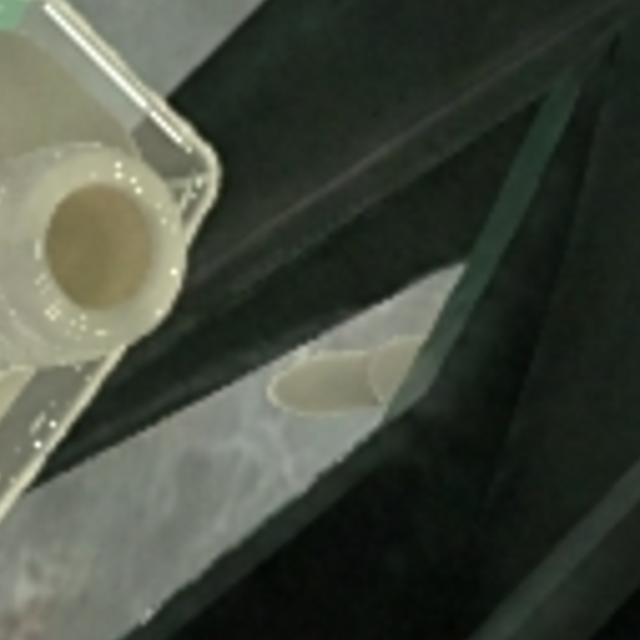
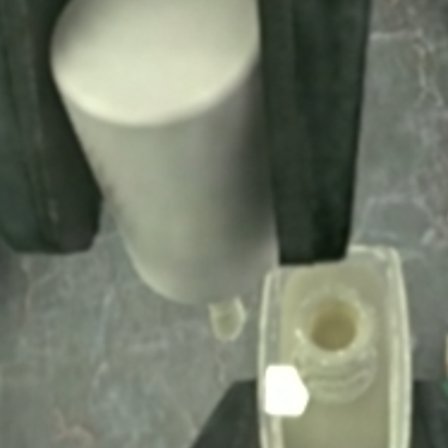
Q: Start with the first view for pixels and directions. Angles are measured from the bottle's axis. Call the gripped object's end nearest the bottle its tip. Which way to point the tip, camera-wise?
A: Toward the camera.
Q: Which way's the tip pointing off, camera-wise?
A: Away from the camera.
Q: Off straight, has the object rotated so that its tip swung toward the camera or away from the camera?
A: Away from the camera
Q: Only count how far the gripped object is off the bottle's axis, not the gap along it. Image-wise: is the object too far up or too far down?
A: Too far down
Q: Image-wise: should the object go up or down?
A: Up
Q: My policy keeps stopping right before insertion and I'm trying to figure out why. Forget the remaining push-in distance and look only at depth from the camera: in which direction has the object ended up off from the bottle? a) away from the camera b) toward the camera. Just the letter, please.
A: a
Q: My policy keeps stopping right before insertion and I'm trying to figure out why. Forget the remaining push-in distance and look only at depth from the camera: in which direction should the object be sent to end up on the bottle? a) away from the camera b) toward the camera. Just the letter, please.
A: b
